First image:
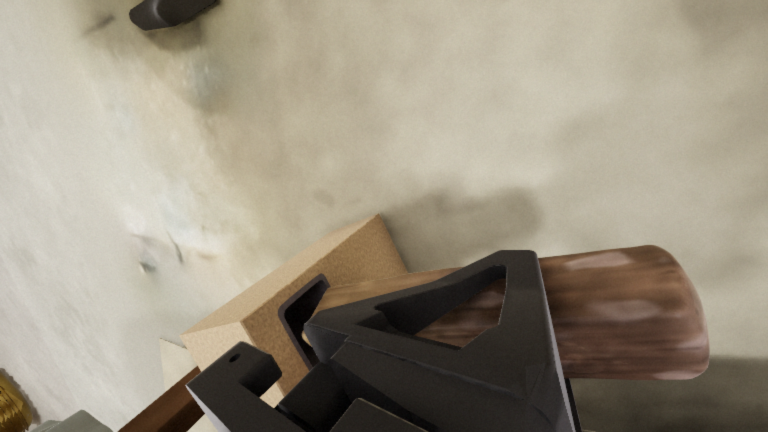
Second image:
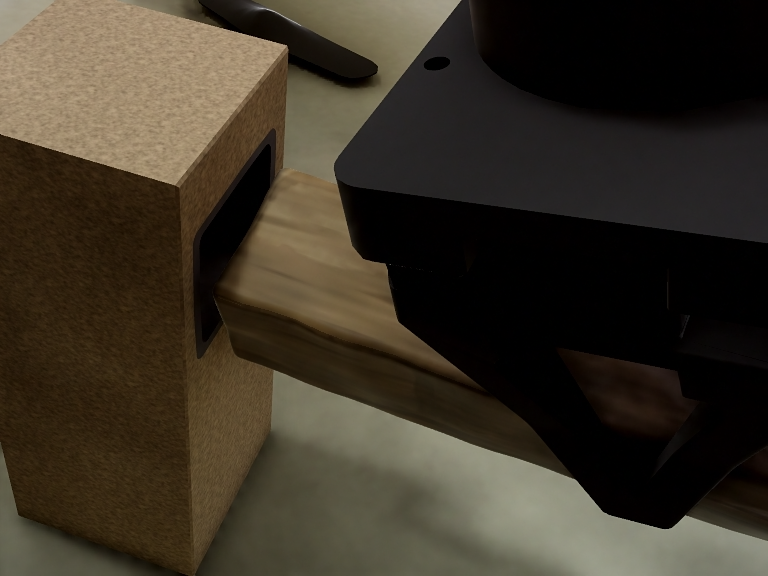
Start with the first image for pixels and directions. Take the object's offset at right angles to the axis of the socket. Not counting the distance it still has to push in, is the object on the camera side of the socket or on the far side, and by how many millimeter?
On the far side, 2.2 mm.
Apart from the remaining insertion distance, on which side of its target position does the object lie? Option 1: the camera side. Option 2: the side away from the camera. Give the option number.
2
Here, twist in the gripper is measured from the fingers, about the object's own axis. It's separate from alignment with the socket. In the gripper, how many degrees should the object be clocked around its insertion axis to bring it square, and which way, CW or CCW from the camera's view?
12.9° CW
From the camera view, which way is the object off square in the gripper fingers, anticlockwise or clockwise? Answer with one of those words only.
anticlockwise
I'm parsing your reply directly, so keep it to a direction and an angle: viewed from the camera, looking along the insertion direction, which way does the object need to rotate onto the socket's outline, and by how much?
clockwise 17.6°
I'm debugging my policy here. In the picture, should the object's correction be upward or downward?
Upward
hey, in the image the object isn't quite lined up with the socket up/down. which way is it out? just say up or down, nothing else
down
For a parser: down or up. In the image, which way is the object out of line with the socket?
down
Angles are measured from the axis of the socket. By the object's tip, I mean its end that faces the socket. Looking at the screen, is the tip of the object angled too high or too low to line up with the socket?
Too high
